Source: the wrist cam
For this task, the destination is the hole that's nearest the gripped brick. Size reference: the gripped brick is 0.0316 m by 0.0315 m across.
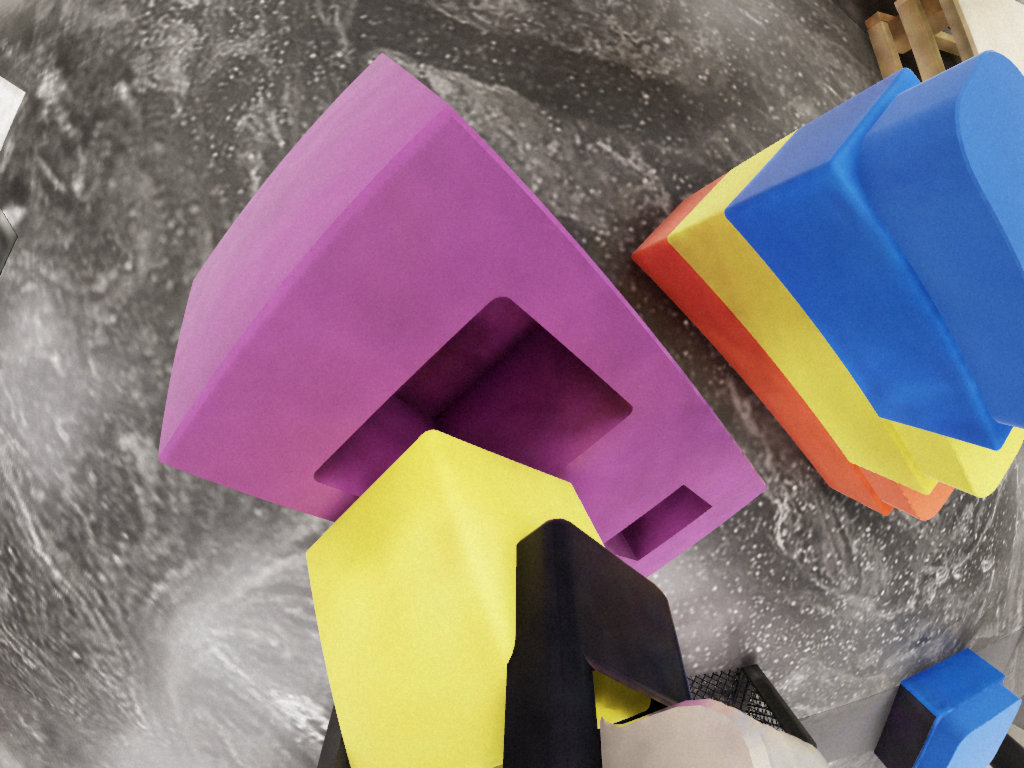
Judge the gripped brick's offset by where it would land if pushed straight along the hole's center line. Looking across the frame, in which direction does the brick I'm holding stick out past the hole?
To the left.
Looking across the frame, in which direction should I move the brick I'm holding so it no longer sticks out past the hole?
To the right.
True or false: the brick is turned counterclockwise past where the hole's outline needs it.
True
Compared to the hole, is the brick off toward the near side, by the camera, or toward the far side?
Toward the far side, 12.3 mm.
